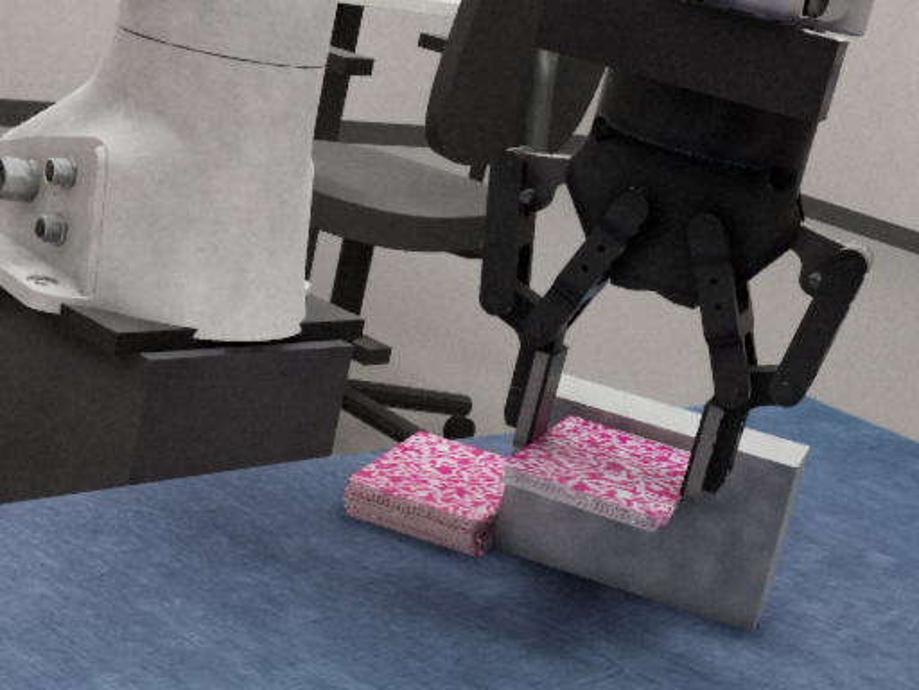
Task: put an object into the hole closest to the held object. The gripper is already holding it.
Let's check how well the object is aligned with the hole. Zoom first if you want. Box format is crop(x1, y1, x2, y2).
crop(530, 300, 790, 560)
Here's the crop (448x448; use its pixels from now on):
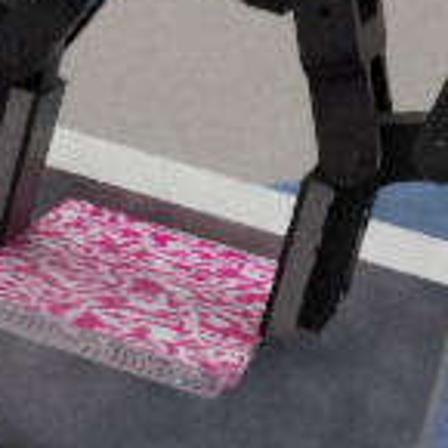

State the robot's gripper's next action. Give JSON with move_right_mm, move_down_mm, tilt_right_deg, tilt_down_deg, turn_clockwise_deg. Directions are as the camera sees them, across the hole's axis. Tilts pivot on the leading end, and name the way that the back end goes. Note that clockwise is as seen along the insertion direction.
{"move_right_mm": -0.3, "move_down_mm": 0.5, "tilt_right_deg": -1, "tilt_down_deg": 0, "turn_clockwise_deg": -1}

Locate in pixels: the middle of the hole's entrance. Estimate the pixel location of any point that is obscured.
(183, 245)

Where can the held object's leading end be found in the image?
(183, 244)

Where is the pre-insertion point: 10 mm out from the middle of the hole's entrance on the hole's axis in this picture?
(172, 256)

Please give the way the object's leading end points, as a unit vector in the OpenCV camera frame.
[0.31, -0.17, 0.93]

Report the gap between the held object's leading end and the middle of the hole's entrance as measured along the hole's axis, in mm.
0.7 mm

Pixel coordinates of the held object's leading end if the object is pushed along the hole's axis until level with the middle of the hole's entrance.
(184, 243)
